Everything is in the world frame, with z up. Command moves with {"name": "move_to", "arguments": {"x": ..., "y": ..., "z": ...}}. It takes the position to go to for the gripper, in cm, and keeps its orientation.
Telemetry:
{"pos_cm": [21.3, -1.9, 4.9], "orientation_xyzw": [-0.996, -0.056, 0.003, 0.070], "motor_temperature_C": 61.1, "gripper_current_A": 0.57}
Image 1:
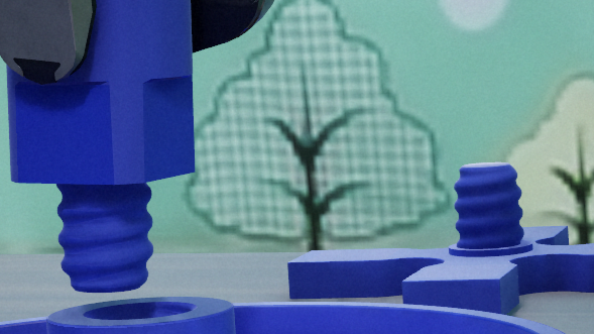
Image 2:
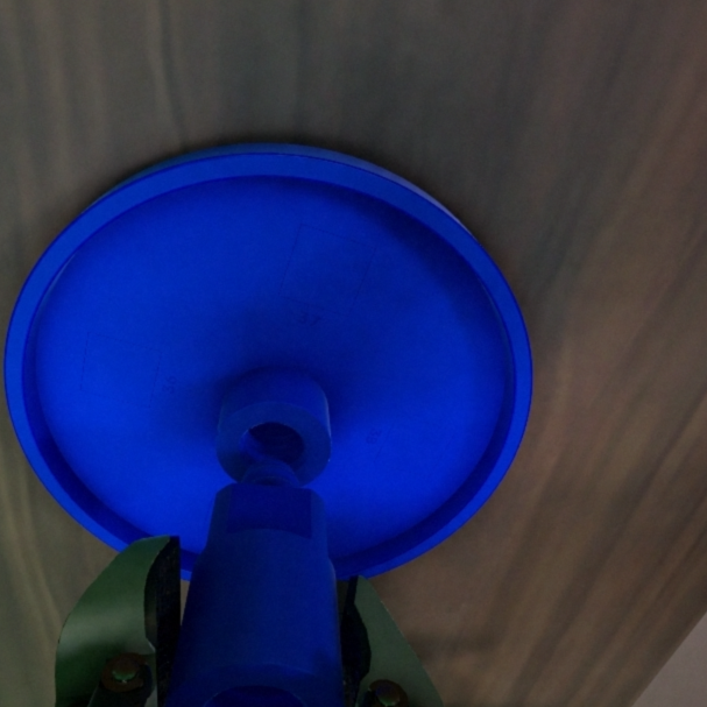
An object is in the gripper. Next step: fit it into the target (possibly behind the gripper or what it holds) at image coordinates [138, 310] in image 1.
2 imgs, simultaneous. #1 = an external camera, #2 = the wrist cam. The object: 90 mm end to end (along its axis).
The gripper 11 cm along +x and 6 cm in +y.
{"name": "move_to", "arguments": {"x": 32.3, "y": 4.1, "z": 4.9}}
